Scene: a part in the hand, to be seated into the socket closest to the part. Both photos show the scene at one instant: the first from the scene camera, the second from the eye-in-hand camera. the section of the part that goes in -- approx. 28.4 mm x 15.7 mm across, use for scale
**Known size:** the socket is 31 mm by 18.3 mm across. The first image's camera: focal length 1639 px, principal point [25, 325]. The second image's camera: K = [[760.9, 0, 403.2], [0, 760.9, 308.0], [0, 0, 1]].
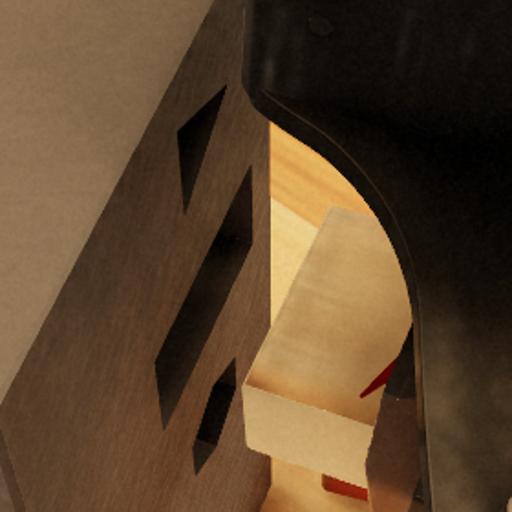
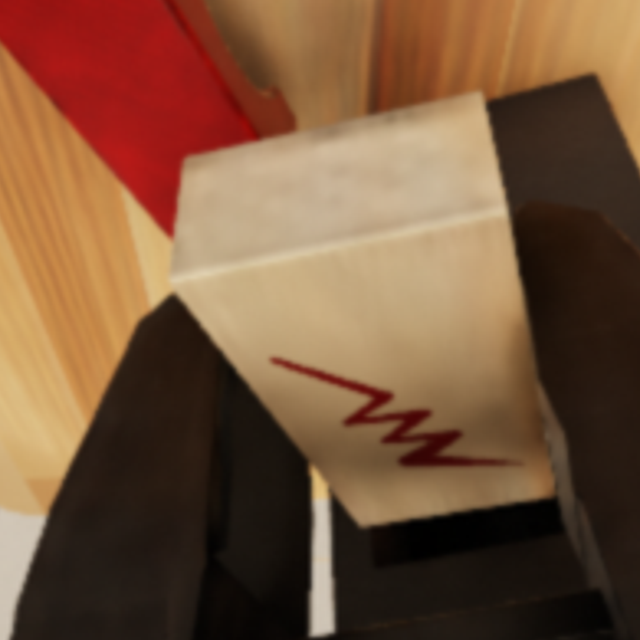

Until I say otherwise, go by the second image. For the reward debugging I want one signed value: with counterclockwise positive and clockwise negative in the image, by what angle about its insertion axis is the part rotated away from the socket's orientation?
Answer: -1.9°
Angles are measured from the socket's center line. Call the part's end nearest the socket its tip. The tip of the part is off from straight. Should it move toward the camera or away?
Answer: toward
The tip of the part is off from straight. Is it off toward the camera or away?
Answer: away
